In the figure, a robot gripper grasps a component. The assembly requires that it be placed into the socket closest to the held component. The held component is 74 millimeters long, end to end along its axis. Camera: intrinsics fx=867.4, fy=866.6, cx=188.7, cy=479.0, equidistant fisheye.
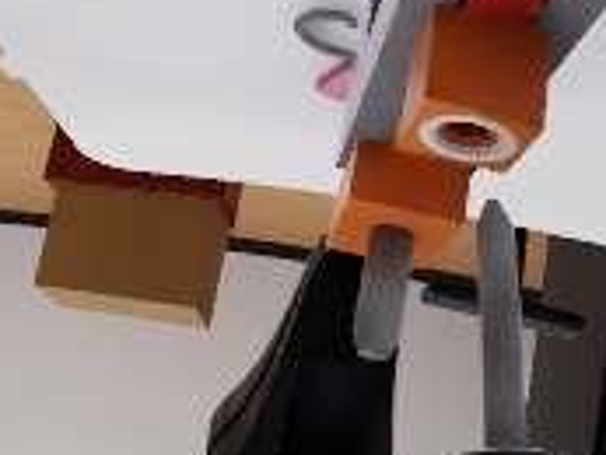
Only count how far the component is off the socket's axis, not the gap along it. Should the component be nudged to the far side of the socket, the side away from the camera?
No
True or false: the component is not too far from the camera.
False
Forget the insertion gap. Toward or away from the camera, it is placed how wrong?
Too far away from the camera
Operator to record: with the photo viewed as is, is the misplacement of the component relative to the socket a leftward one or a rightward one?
Rightward
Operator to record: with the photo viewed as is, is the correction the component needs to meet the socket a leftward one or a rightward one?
Leftward
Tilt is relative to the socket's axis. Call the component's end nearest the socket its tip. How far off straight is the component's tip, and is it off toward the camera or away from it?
5°, away from the camera
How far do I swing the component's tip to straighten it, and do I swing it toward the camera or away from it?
5°, toward the camera
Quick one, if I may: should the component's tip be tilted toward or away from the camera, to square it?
Toward
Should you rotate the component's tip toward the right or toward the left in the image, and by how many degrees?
Toward the right, 10°
